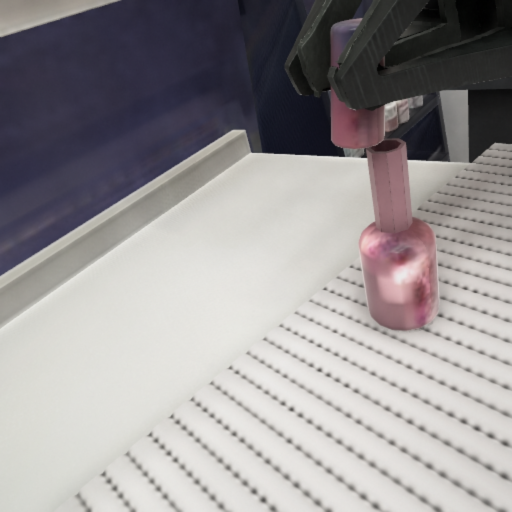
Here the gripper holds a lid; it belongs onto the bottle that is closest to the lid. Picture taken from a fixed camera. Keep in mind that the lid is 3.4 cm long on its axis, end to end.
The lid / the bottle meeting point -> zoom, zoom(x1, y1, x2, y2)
zoom(240, 0, 490, 250)
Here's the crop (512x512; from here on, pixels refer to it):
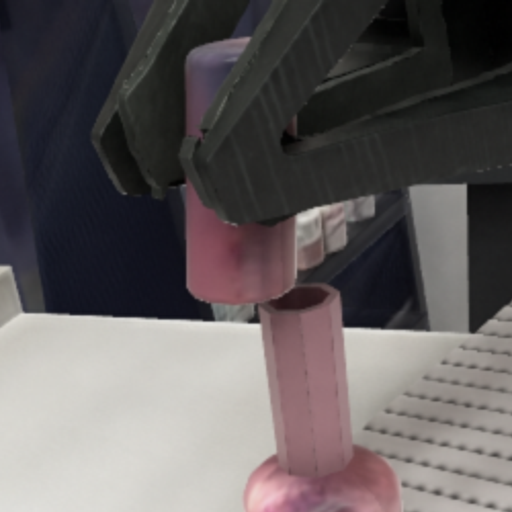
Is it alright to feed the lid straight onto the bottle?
Not yet. Tilt the lid's upper end 7° to the left, pivoting on its lower end. Move the lid 8 mm to the right and 5 mm away from the viewer. Then slide it straight on.
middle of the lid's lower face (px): (241, 287)
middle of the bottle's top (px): (298, 298)
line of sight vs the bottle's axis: 68°
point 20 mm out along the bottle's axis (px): (285, 170)
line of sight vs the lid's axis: 69°
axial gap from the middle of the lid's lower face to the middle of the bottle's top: 5 mm
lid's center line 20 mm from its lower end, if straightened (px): (223, 153)
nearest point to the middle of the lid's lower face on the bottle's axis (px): (294, 265)
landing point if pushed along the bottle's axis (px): (245, 320)
